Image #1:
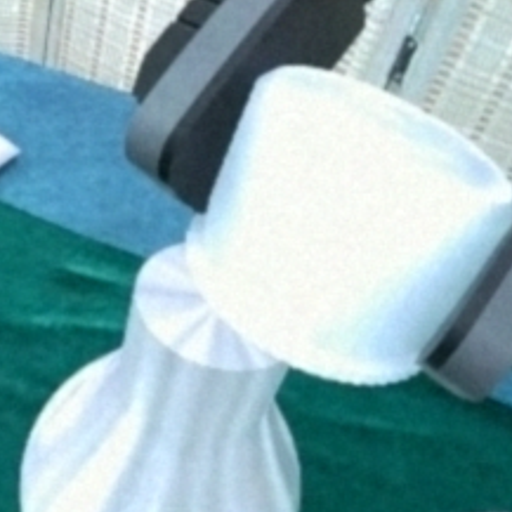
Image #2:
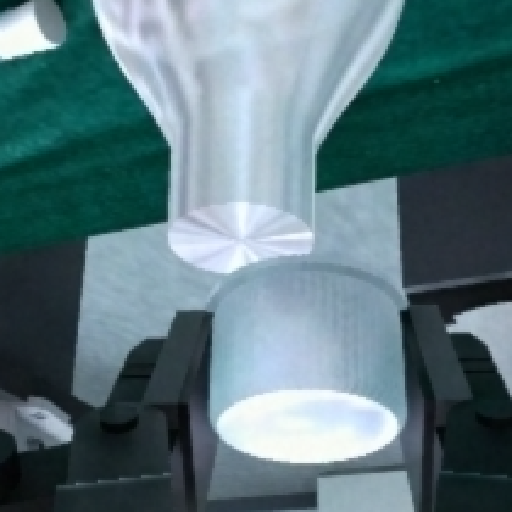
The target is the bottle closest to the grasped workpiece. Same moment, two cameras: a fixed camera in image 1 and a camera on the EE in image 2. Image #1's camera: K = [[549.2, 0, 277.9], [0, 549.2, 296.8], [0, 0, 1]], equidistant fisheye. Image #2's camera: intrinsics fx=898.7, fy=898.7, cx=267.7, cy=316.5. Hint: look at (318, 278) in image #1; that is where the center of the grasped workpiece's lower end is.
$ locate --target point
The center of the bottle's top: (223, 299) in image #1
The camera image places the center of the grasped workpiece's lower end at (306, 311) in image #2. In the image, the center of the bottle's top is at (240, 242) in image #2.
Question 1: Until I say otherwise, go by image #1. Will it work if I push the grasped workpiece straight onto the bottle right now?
Not yet. Tilt the grasped workpiece's back end 2° left and 7° towards the camera, pivoting on its leading end. Move the grasped workpiece 11.0 mm left and 3.9 mm away from the camera. Then guide it straight on.
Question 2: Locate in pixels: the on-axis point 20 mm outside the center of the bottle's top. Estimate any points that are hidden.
(260, 189)
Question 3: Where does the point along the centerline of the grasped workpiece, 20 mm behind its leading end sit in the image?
(390, 141)
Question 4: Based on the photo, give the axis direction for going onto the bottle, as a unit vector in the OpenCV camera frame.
[-0.30, 0.68, 0.67]
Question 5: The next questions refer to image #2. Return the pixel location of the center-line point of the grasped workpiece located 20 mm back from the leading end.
(307, 417)
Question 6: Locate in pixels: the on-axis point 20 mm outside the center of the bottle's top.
(238, 346)
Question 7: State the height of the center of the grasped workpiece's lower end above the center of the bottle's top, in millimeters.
13.5 mm
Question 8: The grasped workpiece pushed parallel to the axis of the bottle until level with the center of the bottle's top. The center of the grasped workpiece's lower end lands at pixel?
(306, 241)
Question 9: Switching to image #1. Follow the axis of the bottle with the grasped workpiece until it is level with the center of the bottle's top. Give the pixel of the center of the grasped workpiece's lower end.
(285, 345)
